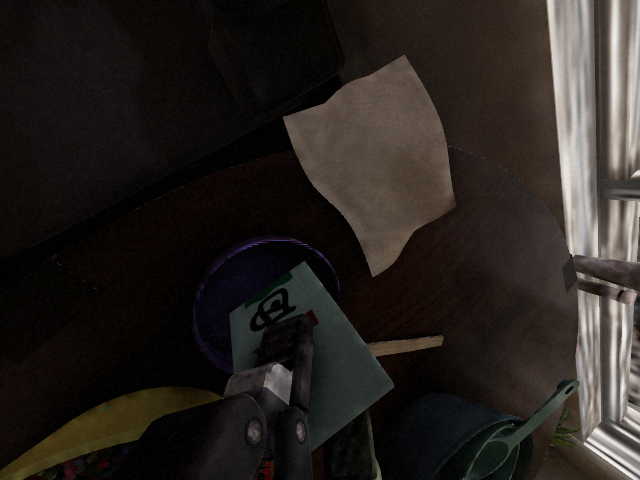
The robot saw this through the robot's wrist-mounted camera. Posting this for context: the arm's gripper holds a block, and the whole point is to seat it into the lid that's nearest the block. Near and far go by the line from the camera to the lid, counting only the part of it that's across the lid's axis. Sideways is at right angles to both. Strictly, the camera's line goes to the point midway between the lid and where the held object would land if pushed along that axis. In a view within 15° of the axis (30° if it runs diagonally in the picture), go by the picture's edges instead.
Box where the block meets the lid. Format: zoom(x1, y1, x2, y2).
zoom(130, 130, 440, 440)
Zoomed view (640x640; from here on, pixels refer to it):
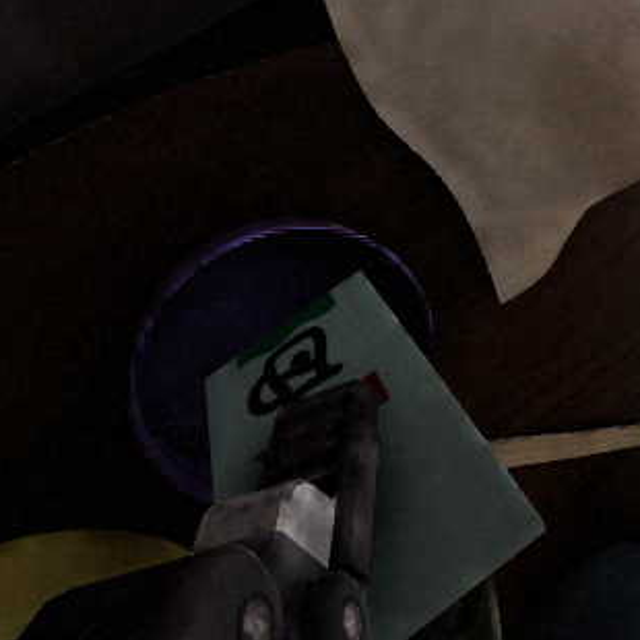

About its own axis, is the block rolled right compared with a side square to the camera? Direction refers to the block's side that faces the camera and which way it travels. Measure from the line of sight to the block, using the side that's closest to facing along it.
No

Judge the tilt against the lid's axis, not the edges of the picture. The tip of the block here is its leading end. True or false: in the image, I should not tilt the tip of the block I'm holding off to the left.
False

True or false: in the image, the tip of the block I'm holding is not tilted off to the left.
True

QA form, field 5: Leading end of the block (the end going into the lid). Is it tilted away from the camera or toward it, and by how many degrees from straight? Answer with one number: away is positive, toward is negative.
-4°

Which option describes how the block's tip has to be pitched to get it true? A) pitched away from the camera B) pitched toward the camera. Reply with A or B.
A

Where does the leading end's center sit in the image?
(332, 379)

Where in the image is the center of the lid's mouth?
(299, 374)

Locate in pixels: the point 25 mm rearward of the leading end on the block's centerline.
(355, 436)

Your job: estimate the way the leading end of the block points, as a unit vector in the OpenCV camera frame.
[-0.34, -0.33, 0.88]

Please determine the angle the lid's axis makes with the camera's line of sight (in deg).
31

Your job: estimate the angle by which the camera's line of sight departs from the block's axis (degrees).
38

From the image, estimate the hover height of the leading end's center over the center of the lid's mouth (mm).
10

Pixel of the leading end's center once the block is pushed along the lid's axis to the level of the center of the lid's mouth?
(321, 364)

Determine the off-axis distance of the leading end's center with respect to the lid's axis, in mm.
7
